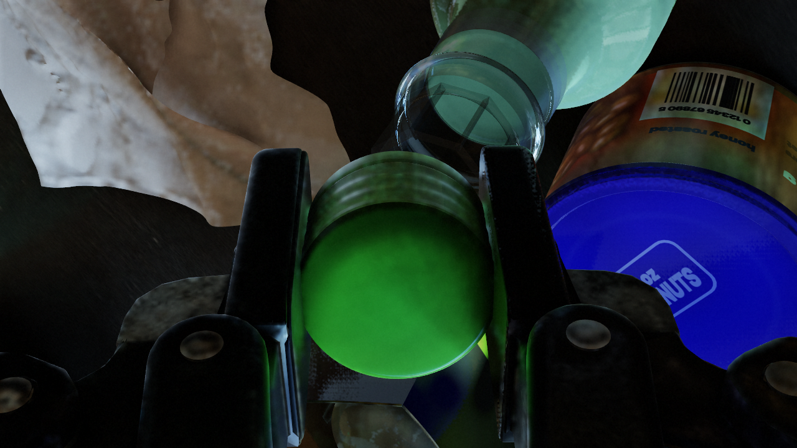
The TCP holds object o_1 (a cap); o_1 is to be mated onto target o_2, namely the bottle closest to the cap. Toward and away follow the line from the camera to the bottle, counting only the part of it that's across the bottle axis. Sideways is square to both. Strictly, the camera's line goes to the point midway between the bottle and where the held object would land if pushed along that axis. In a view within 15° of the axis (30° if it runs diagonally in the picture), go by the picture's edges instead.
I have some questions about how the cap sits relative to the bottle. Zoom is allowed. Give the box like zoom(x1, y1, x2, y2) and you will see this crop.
zoom(280, 60, 610, 390)
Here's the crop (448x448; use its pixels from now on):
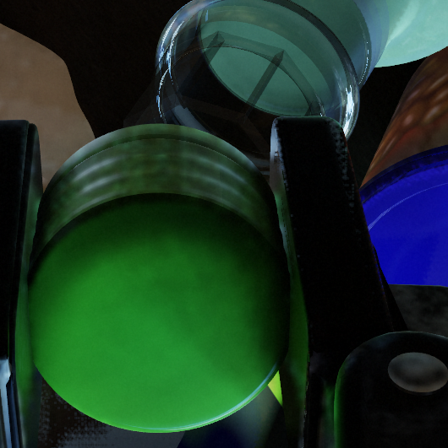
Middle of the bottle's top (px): (201, 173)
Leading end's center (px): (158, 238)
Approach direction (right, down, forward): [0.37, -0.60, 0.71]
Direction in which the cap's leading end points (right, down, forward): [0.00, -0.42, 0.91]
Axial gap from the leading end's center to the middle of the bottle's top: 11.9 mm
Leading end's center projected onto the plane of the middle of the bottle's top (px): (198, 172)
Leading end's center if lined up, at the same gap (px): (161, 238)
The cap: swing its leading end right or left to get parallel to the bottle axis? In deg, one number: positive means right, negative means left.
13
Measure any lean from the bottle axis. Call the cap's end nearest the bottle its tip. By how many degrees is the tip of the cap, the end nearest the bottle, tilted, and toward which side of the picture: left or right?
13° to the left
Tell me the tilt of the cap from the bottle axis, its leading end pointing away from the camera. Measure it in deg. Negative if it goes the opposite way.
24
